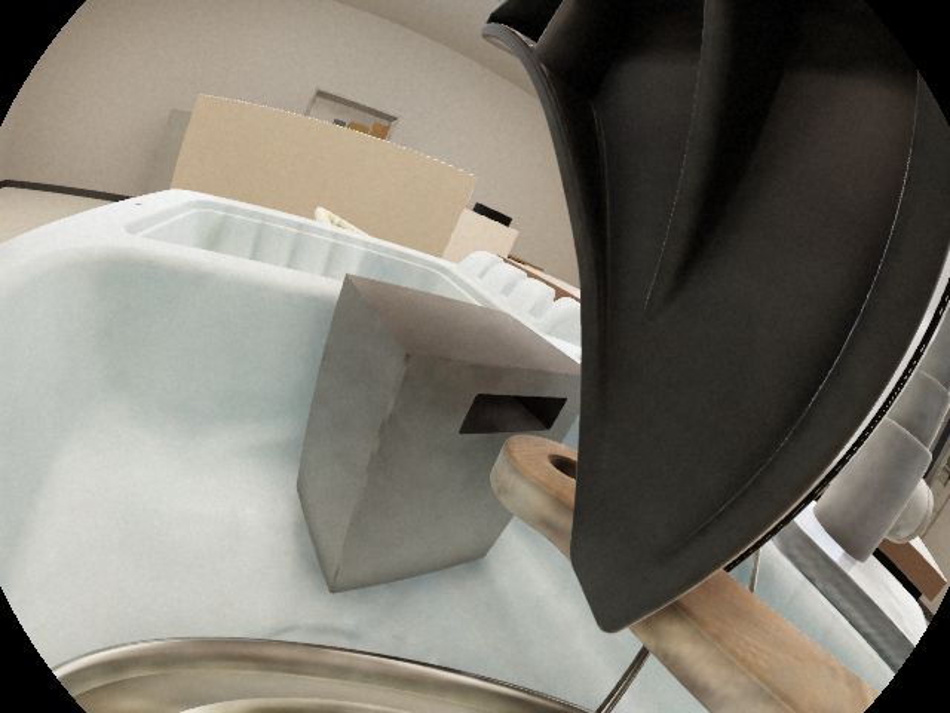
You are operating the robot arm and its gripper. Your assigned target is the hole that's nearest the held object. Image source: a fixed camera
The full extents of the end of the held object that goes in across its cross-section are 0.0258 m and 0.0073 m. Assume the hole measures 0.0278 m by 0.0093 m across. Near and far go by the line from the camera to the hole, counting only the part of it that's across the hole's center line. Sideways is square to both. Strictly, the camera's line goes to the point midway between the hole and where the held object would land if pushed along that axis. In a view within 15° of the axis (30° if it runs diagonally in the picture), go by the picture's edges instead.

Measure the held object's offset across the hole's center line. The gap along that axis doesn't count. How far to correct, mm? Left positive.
-4 mm
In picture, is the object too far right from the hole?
No
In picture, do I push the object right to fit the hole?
Yes
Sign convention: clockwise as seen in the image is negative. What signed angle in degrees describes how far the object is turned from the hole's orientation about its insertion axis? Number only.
-4
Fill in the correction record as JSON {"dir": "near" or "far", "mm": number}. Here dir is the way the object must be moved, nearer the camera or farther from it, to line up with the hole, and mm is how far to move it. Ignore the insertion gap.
{"dir": "near", "mm": 3}
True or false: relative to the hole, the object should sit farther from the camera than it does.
False
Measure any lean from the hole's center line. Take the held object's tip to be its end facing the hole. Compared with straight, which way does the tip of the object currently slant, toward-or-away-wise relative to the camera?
Away from the camera
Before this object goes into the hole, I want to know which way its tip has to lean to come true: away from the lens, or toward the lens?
Toward the lens
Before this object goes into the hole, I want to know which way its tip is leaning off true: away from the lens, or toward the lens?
Away from the lens
